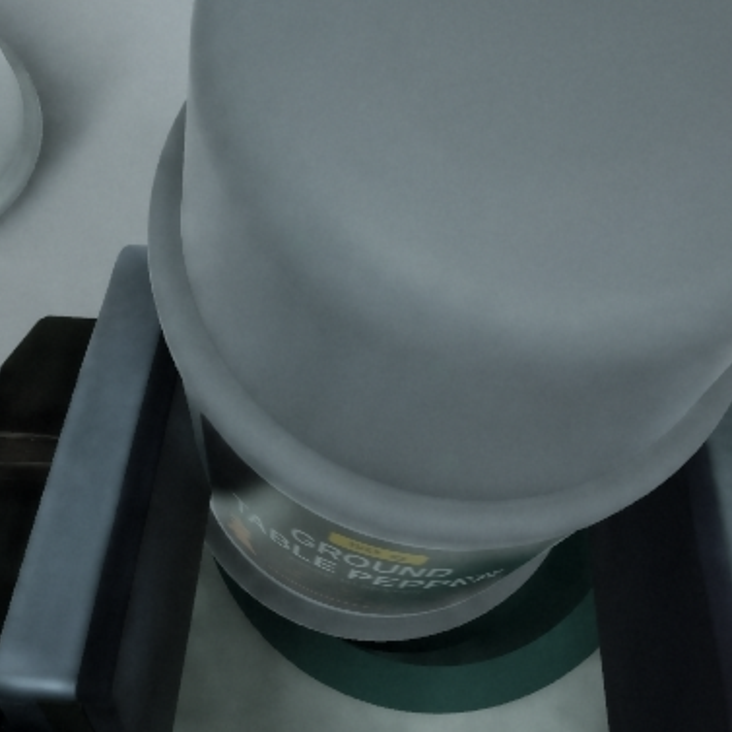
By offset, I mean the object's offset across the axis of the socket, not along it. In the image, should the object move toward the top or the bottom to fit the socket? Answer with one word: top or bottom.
bottom
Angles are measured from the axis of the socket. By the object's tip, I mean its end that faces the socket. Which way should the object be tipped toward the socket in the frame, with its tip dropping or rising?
rising
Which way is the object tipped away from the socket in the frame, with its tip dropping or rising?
dropping
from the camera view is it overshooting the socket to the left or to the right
to the left
